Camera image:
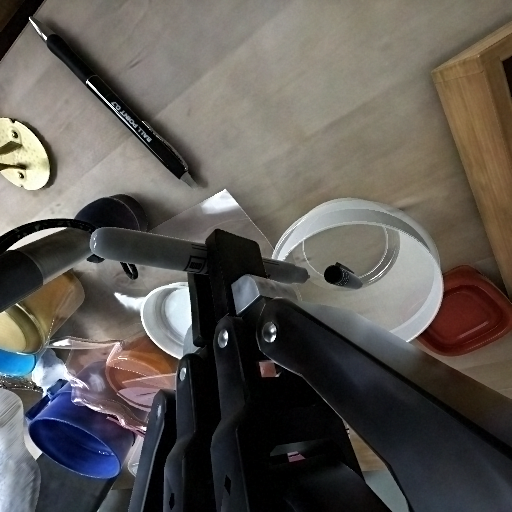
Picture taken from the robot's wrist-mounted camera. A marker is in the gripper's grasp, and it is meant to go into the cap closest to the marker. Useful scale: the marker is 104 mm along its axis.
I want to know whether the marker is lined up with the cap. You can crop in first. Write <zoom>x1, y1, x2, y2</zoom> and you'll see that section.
<zoom>240, 230, 350, 340</zoom>
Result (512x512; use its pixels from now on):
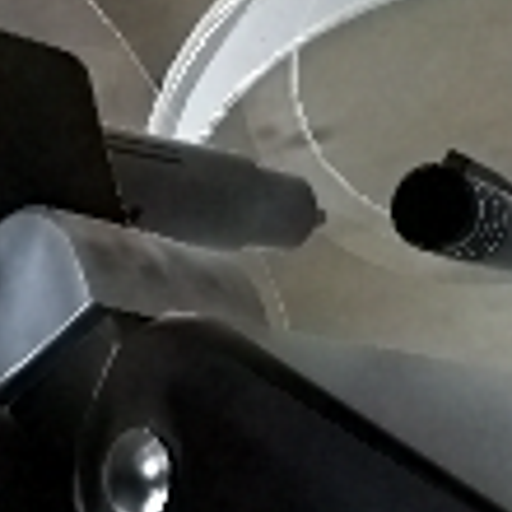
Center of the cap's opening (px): [431, 206]
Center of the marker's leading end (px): [323, 218]
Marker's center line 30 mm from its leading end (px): [141, 187]
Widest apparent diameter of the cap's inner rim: 78 px
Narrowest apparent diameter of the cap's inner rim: 74 px
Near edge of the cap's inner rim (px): [468, 218]
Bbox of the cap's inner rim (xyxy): [395, 168, 470, 245]
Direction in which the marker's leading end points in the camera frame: [0.74, 0.15, 0.65]
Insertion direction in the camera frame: [0.61, 0.20, 0.77]
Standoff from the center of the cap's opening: 34 mm
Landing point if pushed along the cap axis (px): [436, 254]
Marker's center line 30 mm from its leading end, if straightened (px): [184, 173]

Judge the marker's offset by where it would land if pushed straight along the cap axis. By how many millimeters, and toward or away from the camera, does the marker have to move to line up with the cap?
3 mm away from the camera.

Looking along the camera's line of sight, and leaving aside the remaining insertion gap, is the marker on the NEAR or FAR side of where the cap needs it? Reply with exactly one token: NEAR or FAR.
NEAR

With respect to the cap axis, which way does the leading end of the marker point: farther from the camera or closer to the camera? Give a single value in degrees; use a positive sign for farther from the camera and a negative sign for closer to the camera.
-9.0
